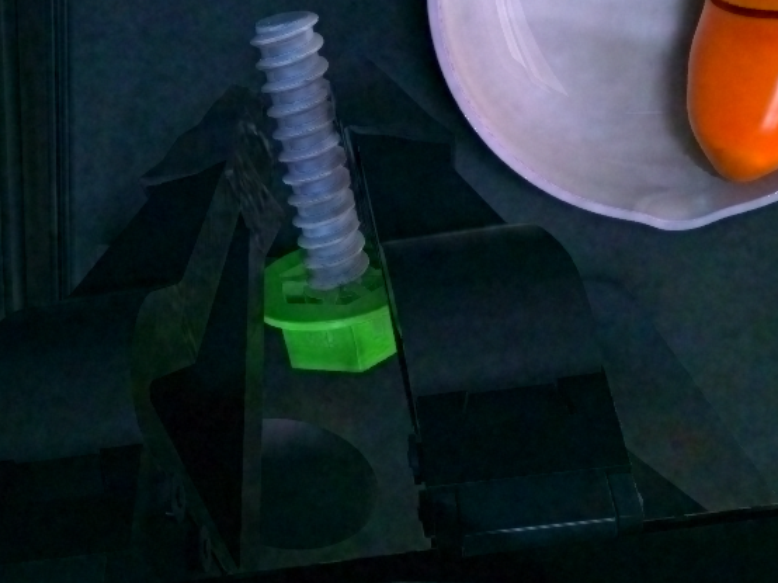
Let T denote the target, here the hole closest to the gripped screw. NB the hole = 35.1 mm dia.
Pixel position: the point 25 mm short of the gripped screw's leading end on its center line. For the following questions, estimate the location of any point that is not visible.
[324, 213]
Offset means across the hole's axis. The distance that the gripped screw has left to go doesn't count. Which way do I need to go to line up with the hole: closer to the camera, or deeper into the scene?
Closer to the camera.
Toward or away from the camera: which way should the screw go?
Toward the camera
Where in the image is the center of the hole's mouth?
[287, 479]
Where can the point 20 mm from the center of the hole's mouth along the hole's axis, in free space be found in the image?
[302, 394]
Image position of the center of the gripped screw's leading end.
[352, 336]
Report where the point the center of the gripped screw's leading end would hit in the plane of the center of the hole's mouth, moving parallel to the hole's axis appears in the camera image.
[328, 452]
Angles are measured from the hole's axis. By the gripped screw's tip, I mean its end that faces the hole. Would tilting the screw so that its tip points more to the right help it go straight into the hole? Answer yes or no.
no
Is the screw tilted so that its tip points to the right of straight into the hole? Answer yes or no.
yes
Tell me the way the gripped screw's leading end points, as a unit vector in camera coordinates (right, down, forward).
[0.19, 0.90, 0.39]
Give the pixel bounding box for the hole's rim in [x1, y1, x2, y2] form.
[193, 418, 378, 549]
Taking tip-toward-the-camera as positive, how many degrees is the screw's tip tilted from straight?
2 degrees
